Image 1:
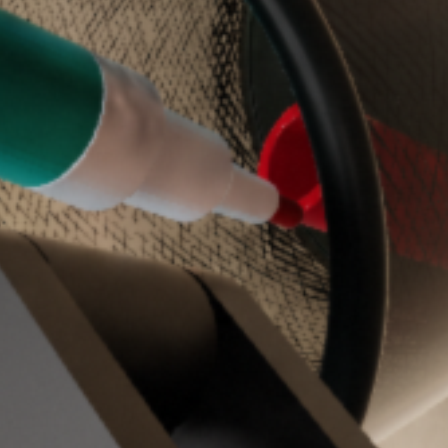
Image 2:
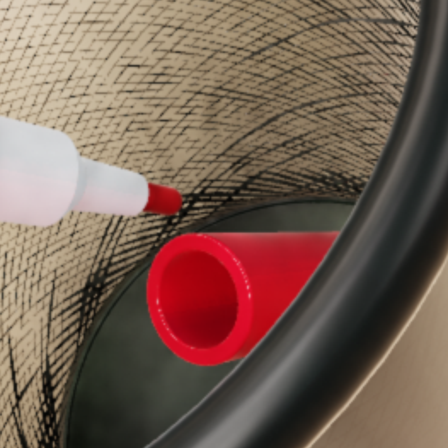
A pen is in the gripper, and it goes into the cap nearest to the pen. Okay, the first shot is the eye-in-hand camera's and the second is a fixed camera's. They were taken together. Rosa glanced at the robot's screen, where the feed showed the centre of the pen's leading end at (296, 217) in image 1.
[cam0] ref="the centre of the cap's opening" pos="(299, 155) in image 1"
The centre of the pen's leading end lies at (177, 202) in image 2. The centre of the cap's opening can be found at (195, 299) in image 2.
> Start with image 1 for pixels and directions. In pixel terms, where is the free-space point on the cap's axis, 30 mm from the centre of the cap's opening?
(120, 81)
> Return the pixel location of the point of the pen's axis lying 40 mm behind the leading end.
(73, 125)
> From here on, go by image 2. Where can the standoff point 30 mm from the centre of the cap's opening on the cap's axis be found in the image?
(17, 323)
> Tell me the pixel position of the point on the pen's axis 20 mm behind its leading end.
(48, 178)
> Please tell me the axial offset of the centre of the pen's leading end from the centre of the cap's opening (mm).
4.4 mm
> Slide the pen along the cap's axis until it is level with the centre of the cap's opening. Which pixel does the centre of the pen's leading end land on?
(199, 202)
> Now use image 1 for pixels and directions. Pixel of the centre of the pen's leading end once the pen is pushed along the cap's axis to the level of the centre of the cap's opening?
(321, 226)
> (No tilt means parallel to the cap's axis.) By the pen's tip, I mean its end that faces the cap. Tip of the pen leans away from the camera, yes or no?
Yes
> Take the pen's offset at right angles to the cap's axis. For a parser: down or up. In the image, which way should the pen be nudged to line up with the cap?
up
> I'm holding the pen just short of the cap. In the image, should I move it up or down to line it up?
up
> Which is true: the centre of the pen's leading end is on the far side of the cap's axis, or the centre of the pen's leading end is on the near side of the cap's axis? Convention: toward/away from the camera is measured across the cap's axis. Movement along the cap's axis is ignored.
Near side
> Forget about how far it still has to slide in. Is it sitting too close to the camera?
Yes
